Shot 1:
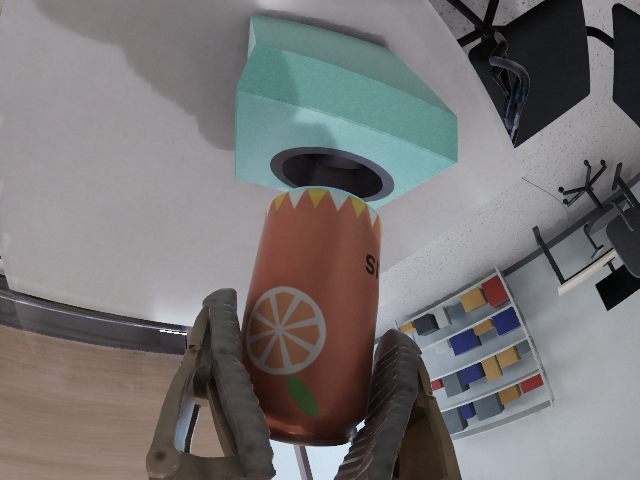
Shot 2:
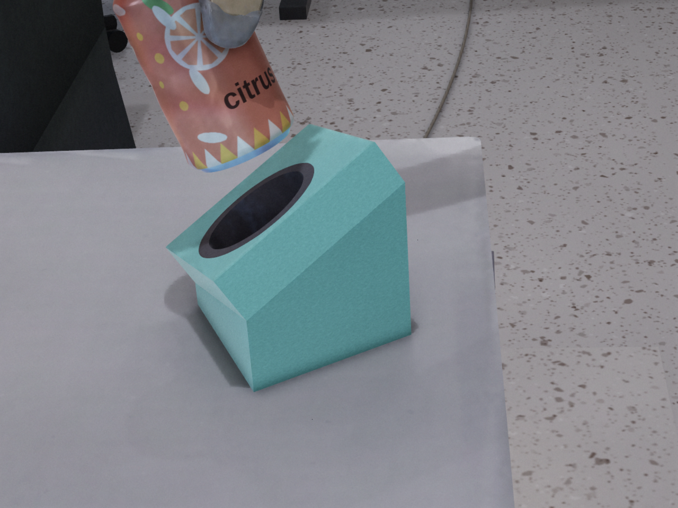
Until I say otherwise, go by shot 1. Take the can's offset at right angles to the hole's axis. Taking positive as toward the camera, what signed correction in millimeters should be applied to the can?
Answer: -18.2 mm
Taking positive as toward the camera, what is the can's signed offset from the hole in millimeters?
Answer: +18.2 mm
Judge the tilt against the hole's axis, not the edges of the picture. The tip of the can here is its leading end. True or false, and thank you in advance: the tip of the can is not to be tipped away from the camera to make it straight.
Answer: True
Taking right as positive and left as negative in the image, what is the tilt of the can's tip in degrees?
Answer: -3.0°
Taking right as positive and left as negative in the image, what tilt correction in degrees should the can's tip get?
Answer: 3.0°
